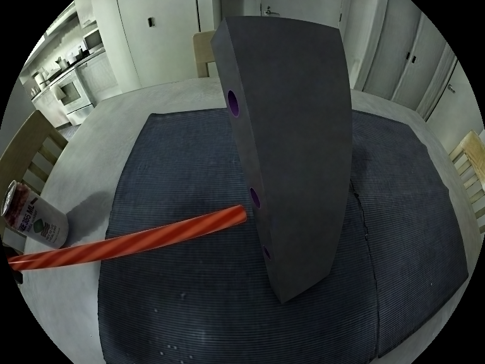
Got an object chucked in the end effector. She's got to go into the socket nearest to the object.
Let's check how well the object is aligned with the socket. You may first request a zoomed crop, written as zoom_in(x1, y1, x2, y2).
zoom_in(190, 150, 290, 250)
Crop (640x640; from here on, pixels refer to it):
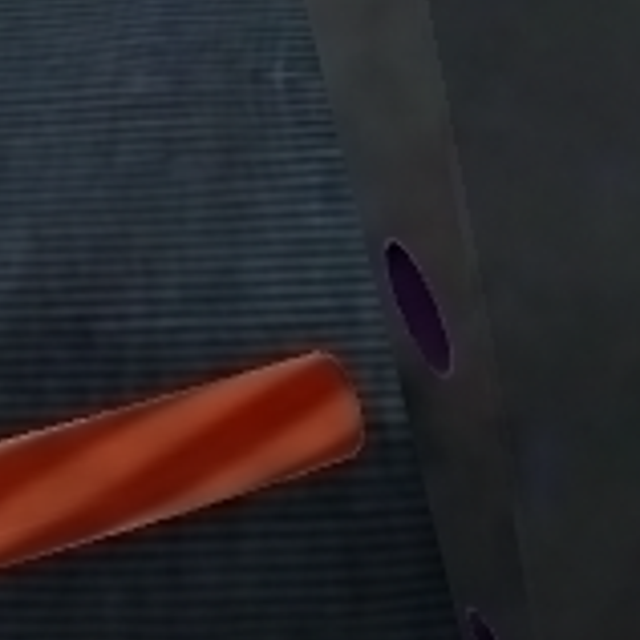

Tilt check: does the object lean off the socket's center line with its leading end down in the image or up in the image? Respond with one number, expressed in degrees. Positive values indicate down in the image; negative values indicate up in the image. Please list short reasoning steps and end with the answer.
Leading end at (338, 403)
10 mm back along its center line: (217, 441)
If it were straight, that would be at (218, 453)
The difference has a component of 12.1 px up in the image
At about 13.26 px/mm, that's 12.1 / 13.26 = 0.9 mm
Its tail end leans asin(0.9 / 10) = 5° that way, so its leading end points down in the image
Answer: 5

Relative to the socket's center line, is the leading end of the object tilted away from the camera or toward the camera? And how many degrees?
away, 12 degrees

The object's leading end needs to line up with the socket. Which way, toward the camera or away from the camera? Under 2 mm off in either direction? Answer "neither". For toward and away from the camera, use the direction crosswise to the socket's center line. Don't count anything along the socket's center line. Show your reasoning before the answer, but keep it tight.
Leading end at (338, 403), socket at (417, 308)
Gap along the axis ≈ 7.4 mm
Pushed straight in, it lands at (424, 366)
Its miss has a component of 16.3 px away from the camera
Scale that way ≈ 3.17 px/mm
Offset = 16.3 / 3.17 = 5.1 mm
Answer: toward
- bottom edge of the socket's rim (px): (445, 373)
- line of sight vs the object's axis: 69 degrees
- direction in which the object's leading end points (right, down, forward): [0.89, -0.22, 0.40]
